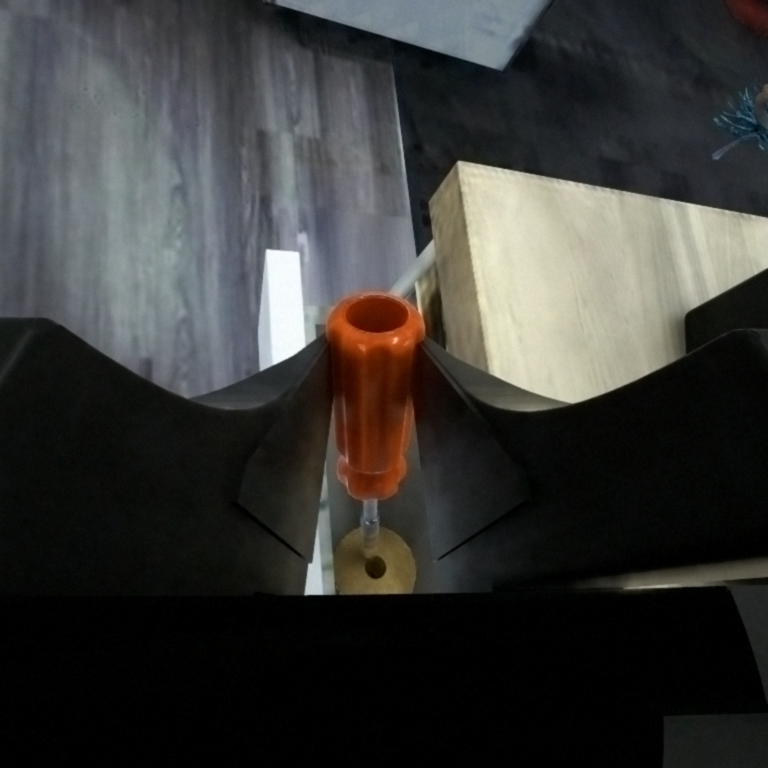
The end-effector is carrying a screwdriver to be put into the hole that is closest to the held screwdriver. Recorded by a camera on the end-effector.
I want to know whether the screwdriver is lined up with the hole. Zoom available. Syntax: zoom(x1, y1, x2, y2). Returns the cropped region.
zoom(320, 510, 420, 610)
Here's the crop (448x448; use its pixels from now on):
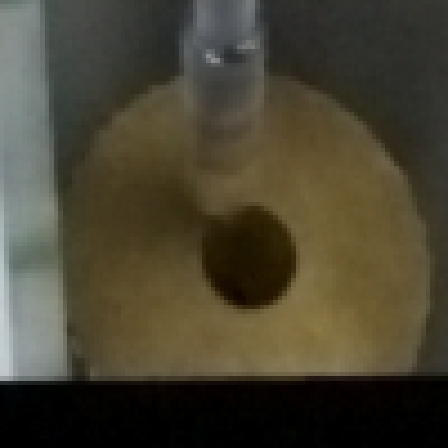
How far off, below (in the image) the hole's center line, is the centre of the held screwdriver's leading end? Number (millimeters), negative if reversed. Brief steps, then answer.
Leading end at (219, 215), hole at (248, 255)
Gap along the axis ≈ 1.9 mm
Pushed straight in, it lands at (216, 220)
Its miss has a component of 31.6 px up in the image
Scale that way ≈ 7.27 px/mm
Offset = 31.6 / 7.27 = 4.3 mm
So: -4.3
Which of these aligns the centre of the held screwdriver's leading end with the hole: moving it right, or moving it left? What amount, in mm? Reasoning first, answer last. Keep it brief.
Leading end at (219, 215), hole at (248, 255)
Gap along the axis ≈ 1.9 mm
Pushed straight in, it lands at (216, 220)
Its miss has a component of 32.9 px left
Scale that way ≈ 6.85 px/mm
Offset = 32.9 / 6.85 = 4.8 mm
So: right, 4.8 mm
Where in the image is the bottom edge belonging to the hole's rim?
(247, 308)
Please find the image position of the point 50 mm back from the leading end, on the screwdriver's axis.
(222, 63)
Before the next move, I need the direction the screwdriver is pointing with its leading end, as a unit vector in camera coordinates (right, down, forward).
[-0.04, 0.70, 0.72]
